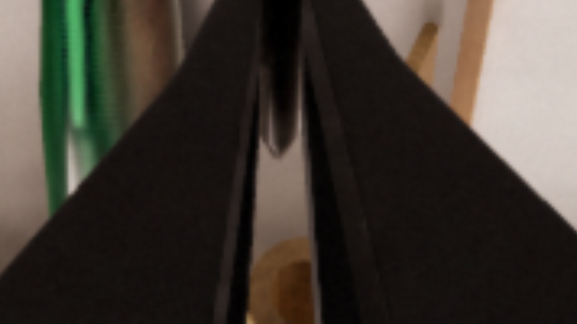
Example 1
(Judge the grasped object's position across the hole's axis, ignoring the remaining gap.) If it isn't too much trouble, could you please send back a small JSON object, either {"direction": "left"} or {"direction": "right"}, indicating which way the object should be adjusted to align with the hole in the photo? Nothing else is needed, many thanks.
{"direction": "right"}

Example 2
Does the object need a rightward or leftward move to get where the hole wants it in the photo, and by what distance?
Rightward, 4 mm

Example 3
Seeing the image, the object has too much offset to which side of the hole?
The left

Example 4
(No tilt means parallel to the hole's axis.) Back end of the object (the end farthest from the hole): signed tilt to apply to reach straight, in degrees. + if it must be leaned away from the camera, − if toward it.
-6°

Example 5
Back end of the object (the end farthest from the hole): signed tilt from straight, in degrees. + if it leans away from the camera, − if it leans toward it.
6°

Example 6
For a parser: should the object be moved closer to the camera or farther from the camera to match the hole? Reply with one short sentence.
It should be moved closer to the camera.

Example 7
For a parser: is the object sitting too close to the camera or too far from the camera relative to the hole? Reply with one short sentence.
It is too far from the camera.

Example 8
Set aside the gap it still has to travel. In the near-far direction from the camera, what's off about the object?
It's too far from the camera.
